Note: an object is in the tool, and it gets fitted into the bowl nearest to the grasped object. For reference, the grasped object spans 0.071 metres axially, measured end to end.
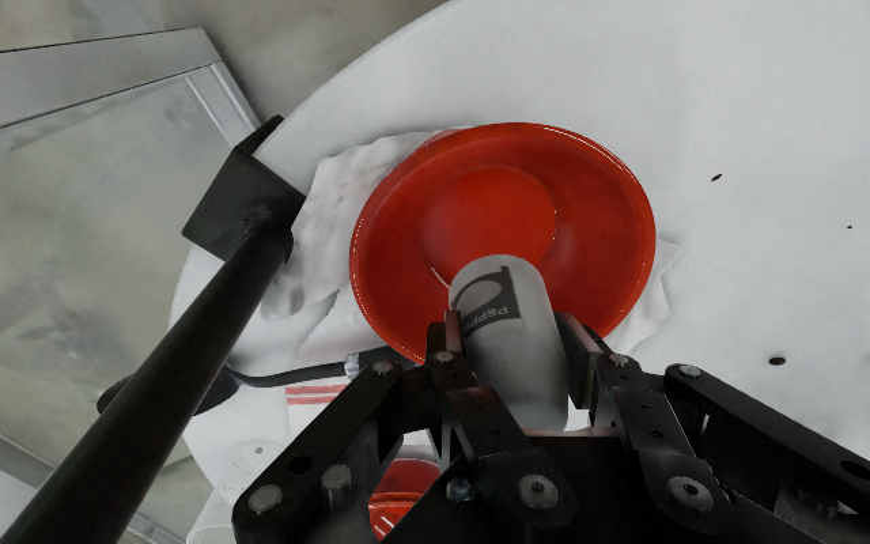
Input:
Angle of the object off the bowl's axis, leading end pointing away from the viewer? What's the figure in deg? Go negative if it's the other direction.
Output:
1

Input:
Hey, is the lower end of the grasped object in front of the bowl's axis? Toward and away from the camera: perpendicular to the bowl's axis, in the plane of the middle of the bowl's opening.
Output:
yes

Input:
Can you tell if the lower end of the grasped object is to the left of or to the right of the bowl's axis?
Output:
left

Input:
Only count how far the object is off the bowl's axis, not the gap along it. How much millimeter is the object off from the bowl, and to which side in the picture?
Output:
3.3 mm to the left

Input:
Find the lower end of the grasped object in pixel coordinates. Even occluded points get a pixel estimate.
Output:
[496, 294]

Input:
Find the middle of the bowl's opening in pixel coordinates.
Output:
[499, 278]

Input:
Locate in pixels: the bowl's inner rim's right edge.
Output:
[645, 248]

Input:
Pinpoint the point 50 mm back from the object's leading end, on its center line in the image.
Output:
[514, 377]

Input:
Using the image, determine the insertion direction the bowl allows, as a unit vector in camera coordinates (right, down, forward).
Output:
[0.00, -0.56, 0.83]

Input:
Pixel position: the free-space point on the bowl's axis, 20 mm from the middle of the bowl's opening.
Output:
[504, 301]

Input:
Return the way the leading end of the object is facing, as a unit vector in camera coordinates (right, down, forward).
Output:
[0.00, -0.55, 0.84]

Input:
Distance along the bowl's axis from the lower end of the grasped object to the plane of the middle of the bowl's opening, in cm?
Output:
3.02 cm

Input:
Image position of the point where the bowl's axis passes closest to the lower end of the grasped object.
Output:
[507, 314]

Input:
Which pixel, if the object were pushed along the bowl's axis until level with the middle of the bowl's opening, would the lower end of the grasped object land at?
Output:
[489, 260]
